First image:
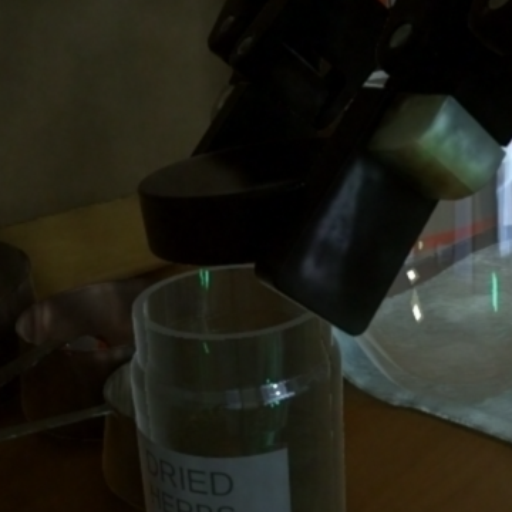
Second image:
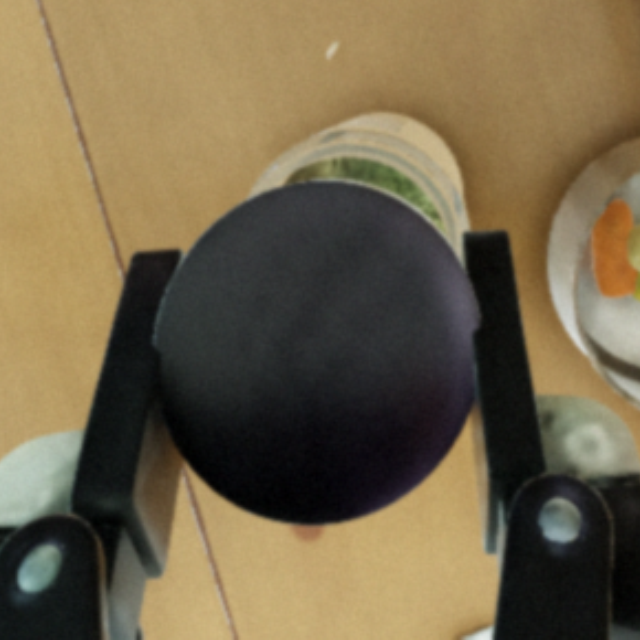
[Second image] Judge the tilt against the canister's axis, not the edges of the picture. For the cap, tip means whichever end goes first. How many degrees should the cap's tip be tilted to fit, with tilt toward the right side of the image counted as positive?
2°
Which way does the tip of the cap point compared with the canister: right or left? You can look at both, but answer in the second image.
Left
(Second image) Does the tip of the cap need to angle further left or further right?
Further right
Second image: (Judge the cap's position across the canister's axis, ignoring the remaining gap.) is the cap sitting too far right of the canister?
no
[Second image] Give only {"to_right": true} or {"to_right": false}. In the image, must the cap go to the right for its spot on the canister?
{"to_right": true}
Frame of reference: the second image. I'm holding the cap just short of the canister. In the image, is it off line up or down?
down
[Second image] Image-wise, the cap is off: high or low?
Low
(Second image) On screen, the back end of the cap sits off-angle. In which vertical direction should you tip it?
Down
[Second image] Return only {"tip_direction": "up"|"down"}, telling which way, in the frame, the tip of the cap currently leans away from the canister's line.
{"tip_direction": "down"}
